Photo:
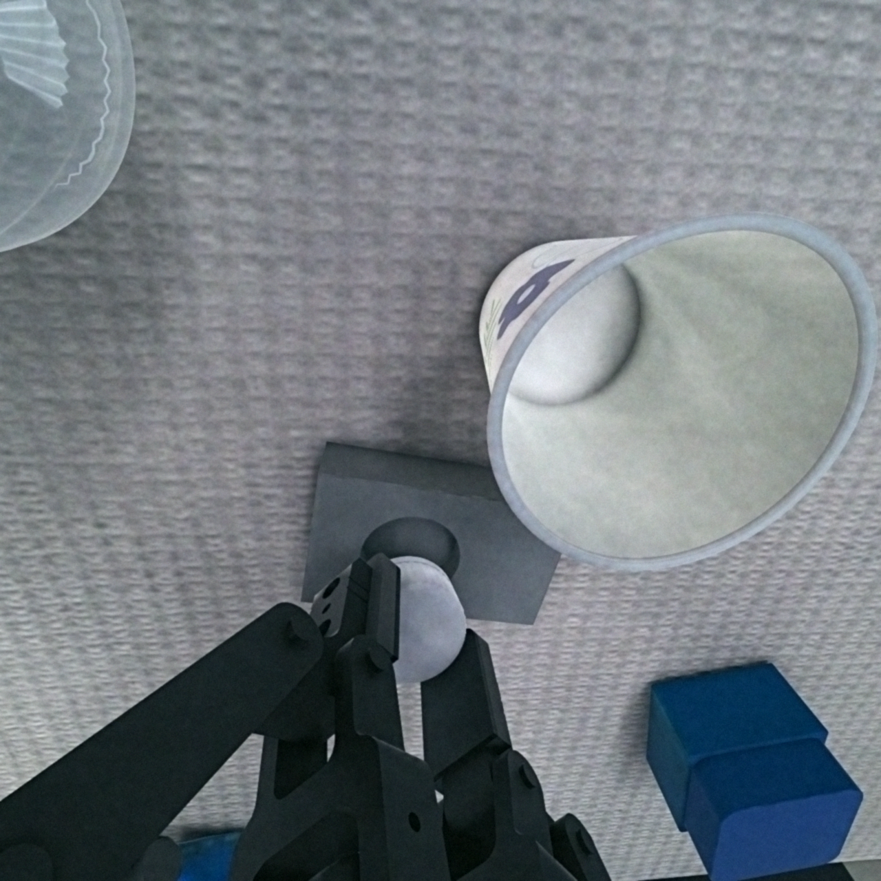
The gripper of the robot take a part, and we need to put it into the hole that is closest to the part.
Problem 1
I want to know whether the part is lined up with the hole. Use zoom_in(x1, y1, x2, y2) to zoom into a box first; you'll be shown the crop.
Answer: zoom_in(280, 500, 500, 720)
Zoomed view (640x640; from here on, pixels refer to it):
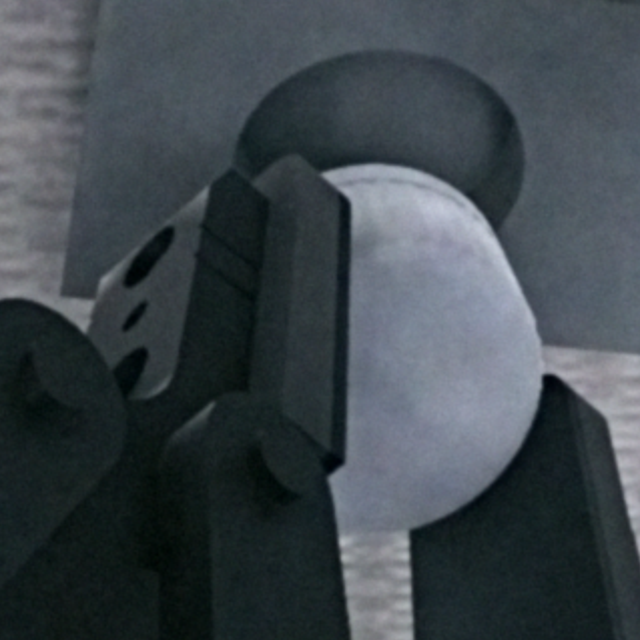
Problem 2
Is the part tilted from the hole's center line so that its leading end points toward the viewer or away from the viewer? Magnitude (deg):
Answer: Away, 15°
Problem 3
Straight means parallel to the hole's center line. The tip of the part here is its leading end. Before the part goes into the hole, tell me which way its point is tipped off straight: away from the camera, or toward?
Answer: Away
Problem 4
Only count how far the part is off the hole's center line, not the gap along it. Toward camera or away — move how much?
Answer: 1.9 mm toward the camera.
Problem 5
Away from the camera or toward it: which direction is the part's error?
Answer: Away from the camera.
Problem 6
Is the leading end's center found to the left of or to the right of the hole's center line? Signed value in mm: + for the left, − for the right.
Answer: 2.7
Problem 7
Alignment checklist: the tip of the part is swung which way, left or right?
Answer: left
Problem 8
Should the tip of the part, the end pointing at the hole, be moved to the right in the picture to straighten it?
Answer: Yes
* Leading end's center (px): (361, 303)
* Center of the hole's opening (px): (379, 171)
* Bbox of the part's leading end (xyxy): [211, 163, 504, 438]
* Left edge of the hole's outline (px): (232, 180)
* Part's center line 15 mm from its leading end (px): (384, 379)
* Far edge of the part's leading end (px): (372, 435)
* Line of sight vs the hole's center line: 39°
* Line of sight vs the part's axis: 30°
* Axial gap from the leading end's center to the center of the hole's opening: 19.4 mm
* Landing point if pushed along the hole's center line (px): (357, 184)
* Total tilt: 17°
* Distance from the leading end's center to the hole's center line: 3.3 mm
